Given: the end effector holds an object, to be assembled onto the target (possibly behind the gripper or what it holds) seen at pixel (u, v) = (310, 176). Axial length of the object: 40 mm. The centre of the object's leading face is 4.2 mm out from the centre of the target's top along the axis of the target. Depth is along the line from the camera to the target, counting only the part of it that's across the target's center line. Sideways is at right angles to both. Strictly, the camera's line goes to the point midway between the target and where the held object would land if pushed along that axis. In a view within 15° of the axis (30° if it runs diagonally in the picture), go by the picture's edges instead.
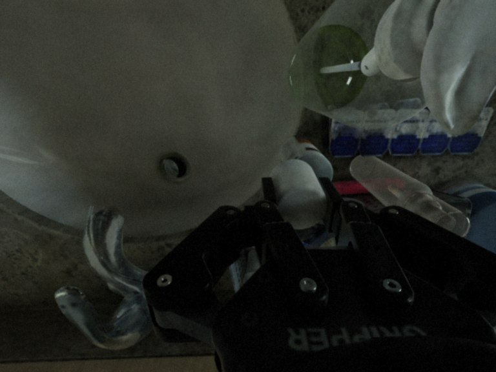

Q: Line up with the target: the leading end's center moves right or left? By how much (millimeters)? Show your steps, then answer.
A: Leading end at (291, 179), target at (310, 176)
Gap along the axis ≈ 4.2 mm
Pushed straight on, it lands at (290, 177)
Its miss has a component of 18.6 px left
Scale that way ≈ 1.32 px/mm
Offset = 18.6 / 1.32 = 14.1 mm
Final answer: right, 14.1 mm
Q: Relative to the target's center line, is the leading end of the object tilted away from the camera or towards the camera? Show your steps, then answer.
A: If it were straight, the object would be seen about 22° from end-on
It's seen about 28° from end-on
Its back end leans 28 - 22 = 6° away from the camera, so its leading end points towards the camera
Final answer: towards
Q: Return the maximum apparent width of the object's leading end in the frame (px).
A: 46 px
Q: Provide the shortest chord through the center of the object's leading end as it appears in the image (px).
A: 39 px
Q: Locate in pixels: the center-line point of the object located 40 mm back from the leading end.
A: (300, 209)
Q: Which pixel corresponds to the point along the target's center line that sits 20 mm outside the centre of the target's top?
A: (316, 185)
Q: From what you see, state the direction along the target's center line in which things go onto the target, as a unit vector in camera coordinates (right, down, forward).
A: [0.05, -0.38, 0.92]
